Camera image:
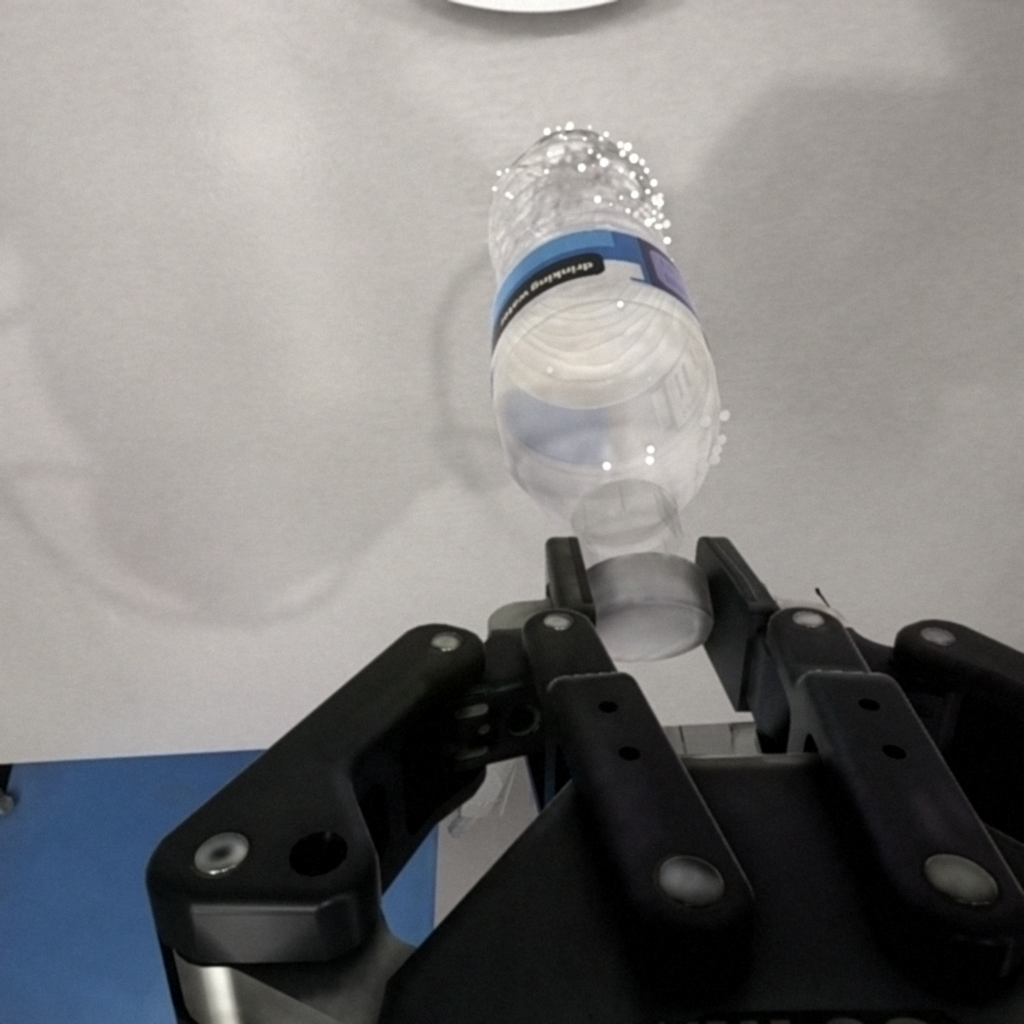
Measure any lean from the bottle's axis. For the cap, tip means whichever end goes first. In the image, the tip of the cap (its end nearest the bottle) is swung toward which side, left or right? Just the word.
right

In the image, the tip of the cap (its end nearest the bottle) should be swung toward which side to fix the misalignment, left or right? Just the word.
left

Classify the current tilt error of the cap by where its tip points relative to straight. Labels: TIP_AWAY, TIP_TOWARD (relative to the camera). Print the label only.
TIP_TOWARD

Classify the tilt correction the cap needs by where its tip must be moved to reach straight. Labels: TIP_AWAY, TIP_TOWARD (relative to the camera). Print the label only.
TIP_AWAY

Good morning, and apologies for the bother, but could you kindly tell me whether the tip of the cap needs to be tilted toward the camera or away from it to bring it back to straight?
Away

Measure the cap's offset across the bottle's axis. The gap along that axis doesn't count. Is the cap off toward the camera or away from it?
away

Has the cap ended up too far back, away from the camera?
Yes
